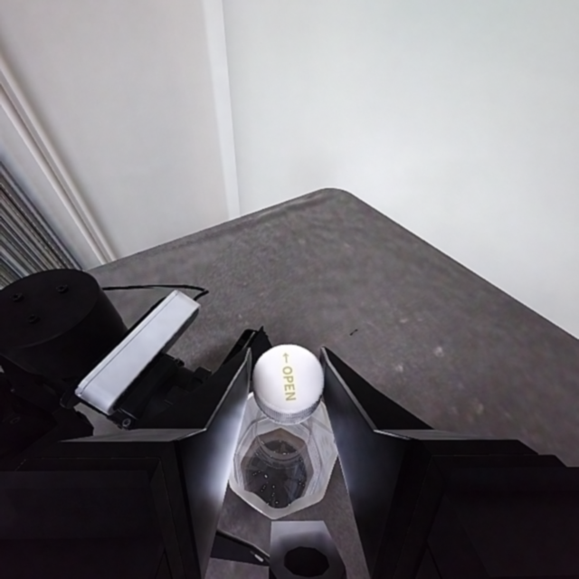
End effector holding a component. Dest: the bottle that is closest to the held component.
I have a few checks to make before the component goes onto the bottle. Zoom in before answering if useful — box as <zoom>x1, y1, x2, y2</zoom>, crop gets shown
<zoom>190, 290, 400, 500</zoom>
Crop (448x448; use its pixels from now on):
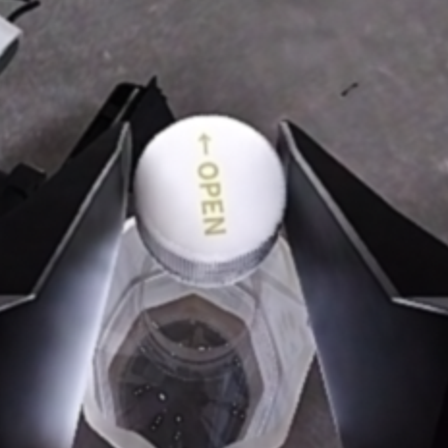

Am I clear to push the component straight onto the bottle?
No. Shift the component 12.5 mm closer to the camera. Then guide it straight on.

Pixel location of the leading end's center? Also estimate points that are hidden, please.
(208, 211)

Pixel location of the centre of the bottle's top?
(201, 278)

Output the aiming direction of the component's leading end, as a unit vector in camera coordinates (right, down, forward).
[-0.04, 0.66, 0.75]

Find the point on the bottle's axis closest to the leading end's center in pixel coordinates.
(202, 274)

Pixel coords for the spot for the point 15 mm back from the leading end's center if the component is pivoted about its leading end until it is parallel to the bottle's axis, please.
(211, 182)

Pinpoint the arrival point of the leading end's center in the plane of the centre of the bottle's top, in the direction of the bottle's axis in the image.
(207, 215)
